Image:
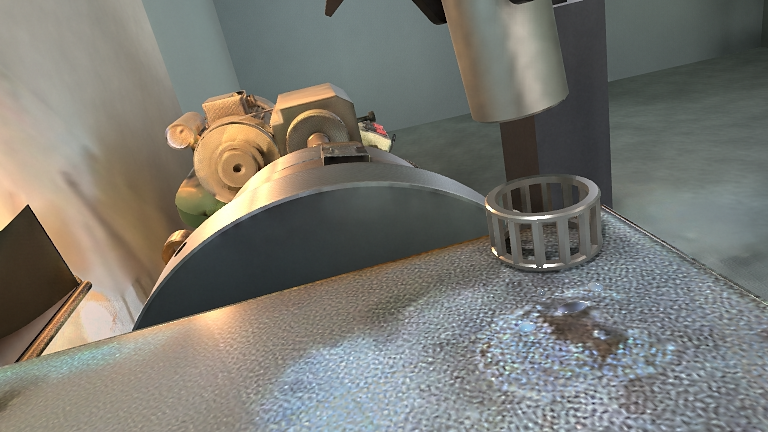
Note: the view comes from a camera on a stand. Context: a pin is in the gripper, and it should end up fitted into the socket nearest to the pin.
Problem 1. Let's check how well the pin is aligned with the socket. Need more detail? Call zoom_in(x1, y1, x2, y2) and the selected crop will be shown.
zoom_in(420, 0, 760, 340)
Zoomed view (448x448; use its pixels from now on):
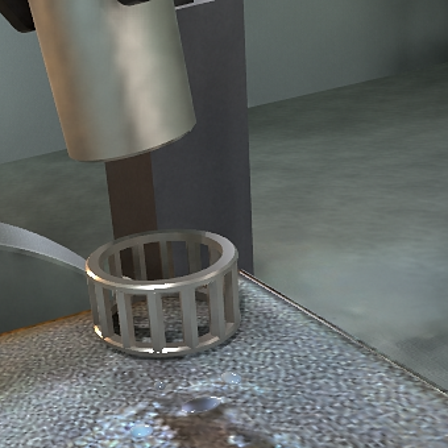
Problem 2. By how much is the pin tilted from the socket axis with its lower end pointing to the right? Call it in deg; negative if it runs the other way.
6
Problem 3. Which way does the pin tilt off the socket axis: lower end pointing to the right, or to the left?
Right
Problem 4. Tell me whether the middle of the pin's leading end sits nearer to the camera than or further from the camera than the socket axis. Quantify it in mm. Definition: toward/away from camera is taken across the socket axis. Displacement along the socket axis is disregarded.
Nearer, 0.8 mm
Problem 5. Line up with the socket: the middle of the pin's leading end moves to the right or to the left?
Right
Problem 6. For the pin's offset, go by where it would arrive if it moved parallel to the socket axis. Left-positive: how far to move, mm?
-2.5 mm
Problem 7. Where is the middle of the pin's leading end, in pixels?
x=131, y=140
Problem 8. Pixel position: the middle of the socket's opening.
x=158, y=255
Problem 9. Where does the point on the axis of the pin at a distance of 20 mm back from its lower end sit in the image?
x=101, y=11
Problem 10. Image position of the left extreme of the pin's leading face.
x=69, y=157
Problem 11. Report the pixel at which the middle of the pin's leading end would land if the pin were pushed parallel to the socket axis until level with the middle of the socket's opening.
x=143, y=258
